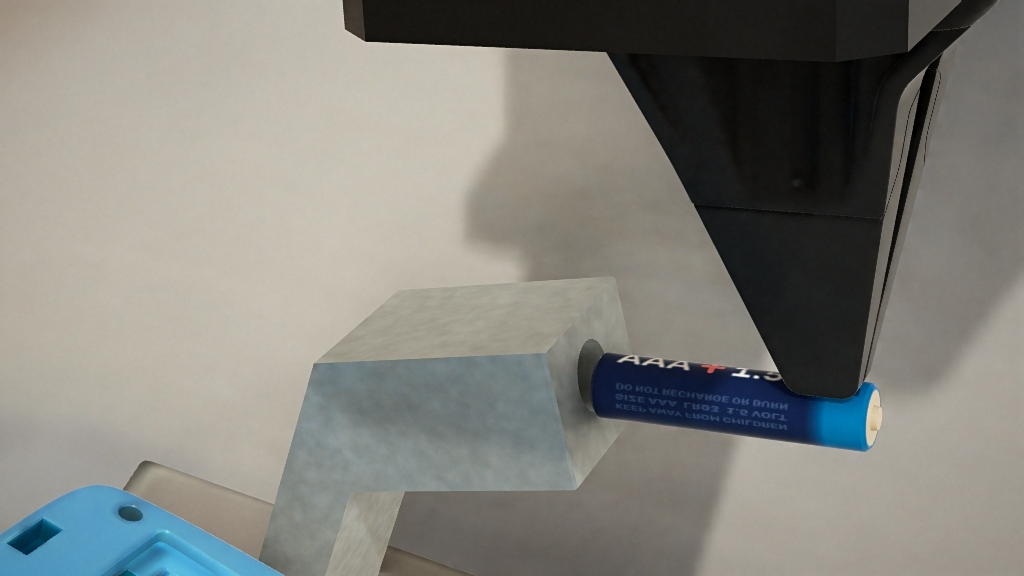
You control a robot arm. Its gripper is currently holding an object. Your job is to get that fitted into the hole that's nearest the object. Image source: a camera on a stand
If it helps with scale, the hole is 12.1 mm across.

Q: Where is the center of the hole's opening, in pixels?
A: (593, 375)
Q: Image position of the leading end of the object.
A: (601, 384)
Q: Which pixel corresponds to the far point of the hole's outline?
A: (608, 374)
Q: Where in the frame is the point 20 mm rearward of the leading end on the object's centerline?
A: (716, 398)
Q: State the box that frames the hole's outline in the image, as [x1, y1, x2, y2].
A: [577, 339, 608, 411]
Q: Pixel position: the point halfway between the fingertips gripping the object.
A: (821, 387)
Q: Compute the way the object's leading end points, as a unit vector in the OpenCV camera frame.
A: [-0.91, -0.09, 0.41]
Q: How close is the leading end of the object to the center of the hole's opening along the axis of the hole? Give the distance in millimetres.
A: 1 mm
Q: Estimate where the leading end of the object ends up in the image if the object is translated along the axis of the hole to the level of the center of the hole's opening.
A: (593, 384)
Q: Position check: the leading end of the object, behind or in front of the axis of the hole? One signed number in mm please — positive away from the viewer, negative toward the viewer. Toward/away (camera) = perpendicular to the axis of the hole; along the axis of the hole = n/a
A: 0
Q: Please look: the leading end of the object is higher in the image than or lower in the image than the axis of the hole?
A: Lower
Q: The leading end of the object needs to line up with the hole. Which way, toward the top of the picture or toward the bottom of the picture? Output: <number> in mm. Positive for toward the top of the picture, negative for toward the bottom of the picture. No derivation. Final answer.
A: 2
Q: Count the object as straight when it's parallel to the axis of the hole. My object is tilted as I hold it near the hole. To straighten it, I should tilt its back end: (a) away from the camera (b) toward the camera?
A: b
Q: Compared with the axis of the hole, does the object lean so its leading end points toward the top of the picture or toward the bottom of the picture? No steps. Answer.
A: Up
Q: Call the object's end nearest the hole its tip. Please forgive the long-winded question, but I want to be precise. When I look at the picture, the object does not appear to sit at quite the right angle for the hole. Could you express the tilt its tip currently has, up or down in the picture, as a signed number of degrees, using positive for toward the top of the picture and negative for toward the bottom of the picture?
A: +8°
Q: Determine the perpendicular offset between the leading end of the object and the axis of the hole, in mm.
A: 2
